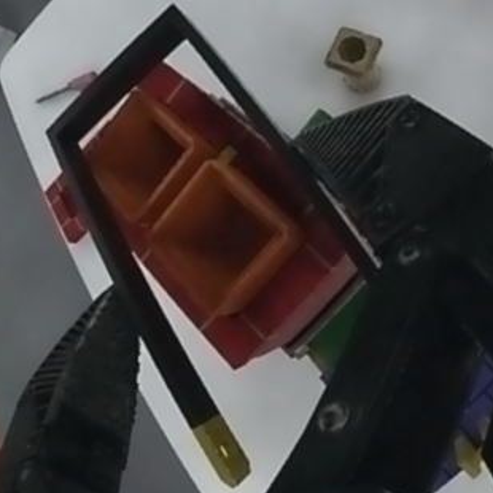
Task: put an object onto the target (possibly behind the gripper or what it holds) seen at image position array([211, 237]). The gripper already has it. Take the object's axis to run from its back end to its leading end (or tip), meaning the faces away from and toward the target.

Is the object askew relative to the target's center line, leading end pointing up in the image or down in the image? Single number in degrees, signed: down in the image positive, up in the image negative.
0
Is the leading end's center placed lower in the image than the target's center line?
no
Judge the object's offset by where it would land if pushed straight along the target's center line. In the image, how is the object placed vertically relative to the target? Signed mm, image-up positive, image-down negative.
+2 mm
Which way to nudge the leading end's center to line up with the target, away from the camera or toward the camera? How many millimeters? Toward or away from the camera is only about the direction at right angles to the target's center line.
3 mm away
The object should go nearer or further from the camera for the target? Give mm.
Further, 3 mm.
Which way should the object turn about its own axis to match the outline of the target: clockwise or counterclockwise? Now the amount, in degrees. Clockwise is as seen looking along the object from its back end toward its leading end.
12 degrees counterclockwise
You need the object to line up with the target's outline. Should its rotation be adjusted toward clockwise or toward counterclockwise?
It should be adjusted toward counterclockwise.
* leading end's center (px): (217,231)
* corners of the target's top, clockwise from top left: (210,152), (295,231), (212,324), (140,240)
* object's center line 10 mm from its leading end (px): (203,229)
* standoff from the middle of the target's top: 2 mm
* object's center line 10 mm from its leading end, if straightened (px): (203,229)
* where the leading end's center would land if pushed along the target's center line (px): (219,232)
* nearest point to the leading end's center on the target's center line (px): (208,236)
